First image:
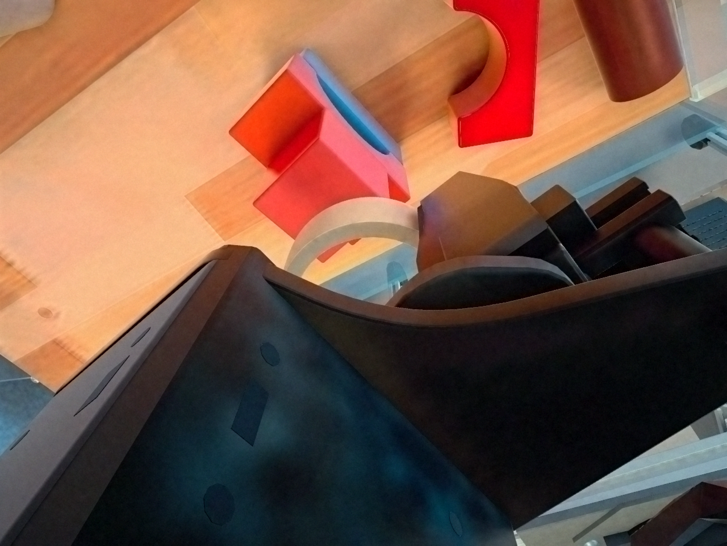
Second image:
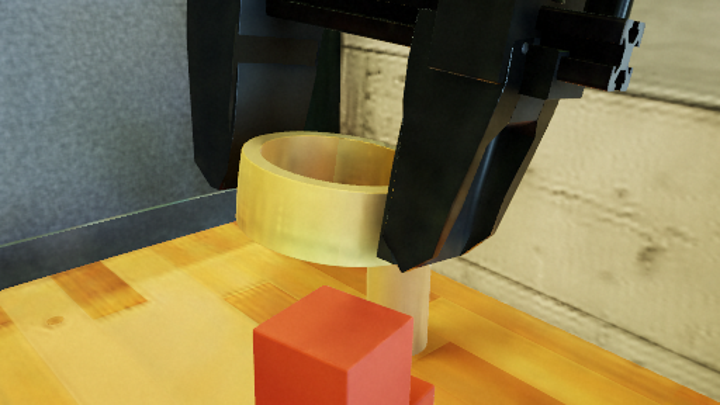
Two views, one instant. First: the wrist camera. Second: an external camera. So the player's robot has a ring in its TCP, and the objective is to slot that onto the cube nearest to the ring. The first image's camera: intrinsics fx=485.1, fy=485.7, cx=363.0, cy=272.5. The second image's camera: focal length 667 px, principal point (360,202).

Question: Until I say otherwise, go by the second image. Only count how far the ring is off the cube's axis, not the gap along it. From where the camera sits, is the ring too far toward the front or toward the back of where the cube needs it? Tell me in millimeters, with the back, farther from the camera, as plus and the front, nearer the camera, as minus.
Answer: -14.4 mm

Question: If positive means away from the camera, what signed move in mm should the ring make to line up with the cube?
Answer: +14.4 mm

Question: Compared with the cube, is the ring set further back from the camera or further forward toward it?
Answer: Further forward

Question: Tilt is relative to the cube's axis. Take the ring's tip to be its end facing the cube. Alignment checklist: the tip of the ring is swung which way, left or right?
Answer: left

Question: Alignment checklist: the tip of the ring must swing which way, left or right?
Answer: right
